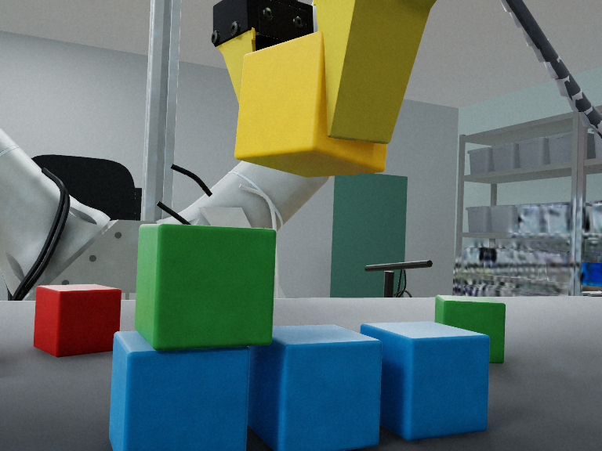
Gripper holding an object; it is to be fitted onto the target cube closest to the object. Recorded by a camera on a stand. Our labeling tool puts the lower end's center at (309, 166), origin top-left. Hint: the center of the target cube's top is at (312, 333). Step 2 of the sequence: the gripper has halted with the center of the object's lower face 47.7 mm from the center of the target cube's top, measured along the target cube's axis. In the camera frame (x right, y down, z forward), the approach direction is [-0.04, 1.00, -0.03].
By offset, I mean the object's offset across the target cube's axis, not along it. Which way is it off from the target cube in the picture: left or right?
Left
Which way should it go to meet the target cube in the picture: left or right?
Right
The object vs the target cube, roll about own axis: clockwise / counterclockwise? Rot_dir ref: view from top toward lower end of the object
Counterclockwise
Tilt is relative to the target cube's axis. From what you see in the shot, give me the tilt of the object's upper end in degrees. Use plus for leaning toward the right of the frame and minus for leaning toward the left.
3°
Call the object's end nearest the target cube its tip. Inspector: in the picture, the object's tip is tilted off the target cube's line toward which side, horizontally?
Left
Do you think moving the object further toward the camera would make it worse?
Yes
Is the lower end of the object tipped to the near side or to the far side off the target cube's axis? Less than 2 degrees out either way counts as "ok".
Near side
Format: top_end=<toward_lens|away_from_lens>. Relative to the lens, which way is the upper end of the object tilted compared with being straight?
top_end=away_from_lens
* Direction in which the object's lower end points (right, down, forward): [-0.09, 0.99, -0.08]
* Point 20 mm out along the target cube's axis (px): (315, 265)
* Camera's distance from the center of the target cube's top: 16.6 cm
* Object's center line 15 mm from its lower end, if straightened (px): (311, 111)
